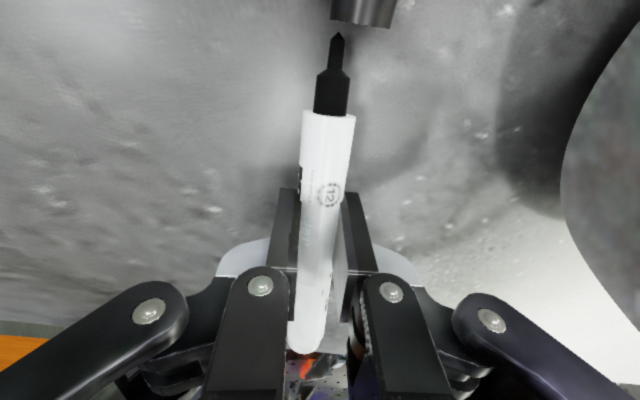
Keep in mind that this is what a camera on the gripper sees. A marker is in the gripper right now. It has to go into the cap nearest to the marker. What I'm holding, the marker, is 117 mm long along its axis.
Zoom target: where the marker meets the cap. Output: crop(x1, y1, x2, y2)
crop(260, 0, 460, 200)
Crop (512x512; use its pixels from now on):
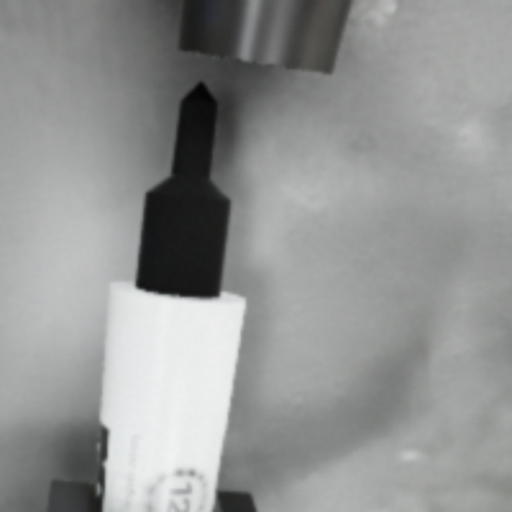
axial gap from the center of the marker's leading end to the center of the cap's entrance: 0.2 cm
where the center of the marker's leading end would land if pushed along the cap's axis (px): (205, 54)
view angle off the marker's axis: 81 degrees
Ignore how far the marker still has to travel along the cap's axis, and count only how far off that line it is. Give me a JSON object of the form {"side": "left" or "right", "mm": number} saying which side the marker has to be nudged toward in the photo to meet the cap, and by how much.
{"side": "right", "mm": 5}
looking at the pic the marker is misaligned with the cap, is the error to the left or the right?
to the left
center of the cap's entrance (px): (254, 62)
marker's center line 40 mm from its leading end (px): (160, 447)
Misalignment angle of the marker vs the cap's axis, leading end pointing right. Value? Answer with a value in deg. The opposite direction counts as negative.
-2
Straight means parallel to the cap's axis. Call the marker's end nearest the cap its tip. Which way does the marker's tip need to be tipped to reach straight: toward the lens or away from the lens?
Toward the lens, by 10°.
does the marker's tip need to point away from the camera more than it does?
no
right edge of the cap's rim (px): (306, 70)
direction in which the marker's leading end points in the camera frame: [0.10, -0.91, -0.41]
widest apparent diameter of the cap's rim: 104 px
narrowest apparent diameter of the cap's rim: 1 px
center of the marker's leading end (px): (201, 80)
